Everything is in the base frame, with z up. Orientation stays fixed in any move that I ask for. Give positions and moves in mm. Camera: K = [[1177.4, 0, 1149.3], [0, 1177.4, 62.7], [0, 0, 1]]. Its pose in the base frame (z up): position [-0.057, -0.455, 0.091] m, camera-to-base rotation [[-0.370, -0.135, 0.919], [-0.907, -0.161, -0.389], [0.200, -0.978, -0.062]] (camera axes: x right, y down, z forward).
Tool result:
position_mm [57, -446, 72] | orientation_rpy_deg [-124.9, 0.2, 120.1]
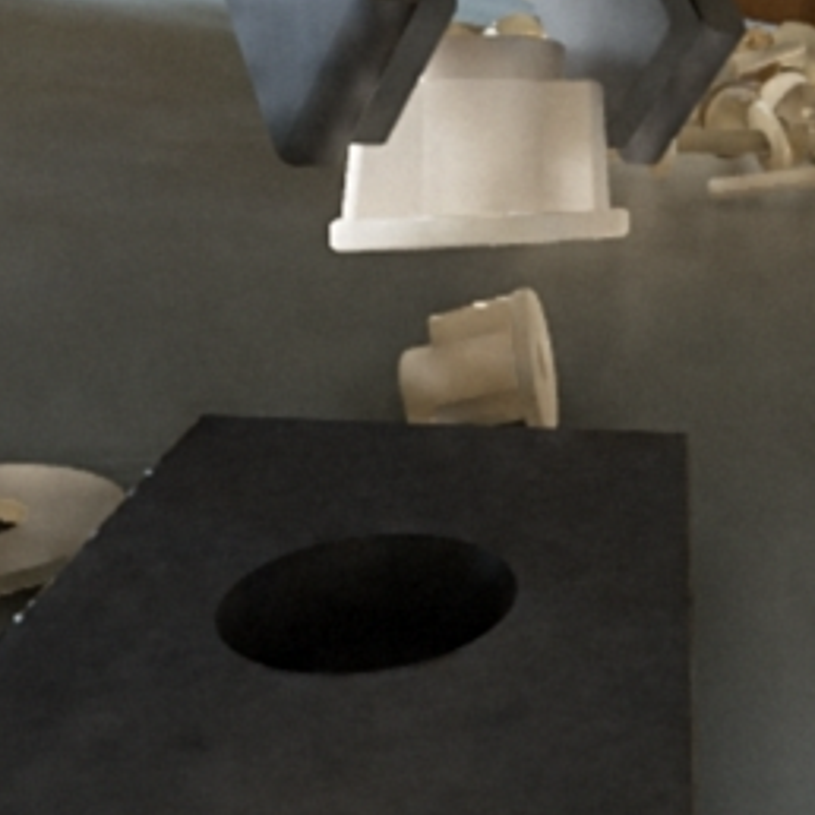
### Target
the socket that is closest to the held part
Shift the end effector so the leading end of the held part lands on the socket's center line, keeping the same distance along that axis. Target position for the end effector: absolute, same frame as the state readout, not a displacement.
[63, -441, 72]
